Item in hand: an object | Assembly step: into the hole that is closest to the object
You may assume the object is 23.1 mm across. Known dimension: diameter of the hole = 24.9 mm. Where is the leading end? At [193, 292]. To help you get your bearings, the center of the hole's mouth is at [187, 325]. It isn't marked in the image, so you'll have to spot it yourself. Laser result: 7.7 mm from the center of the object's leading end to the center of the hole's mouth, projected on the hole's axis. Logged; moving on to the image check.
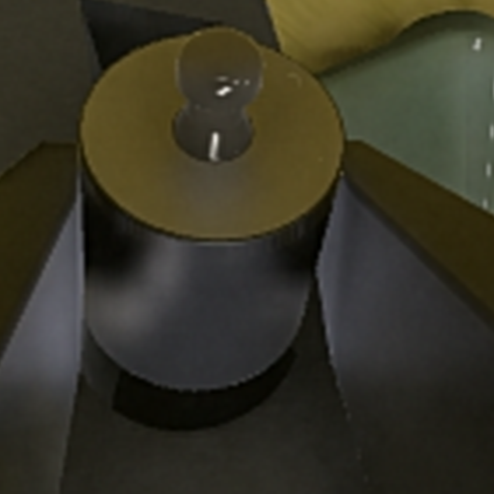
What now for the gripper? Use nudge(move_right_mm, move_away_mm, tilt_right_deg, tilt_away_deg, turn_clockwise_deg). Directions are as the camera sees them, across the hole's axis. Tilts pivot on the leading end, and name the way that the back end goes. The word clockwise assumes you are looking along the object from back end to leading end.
nudge(-1.5, 0.3, -11, -1, 0)
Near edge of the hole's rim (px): [216, 426]
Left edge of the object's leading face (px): [82, 311]
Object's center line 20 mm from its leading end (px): [207, 177]
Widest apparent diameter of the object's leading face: 223 px
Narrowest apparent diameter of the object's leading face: 188 px
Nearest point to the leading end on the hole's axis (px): [178, 293]
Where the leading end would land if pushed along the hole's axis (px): [201, 323]
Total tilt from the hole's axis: 11 degrees
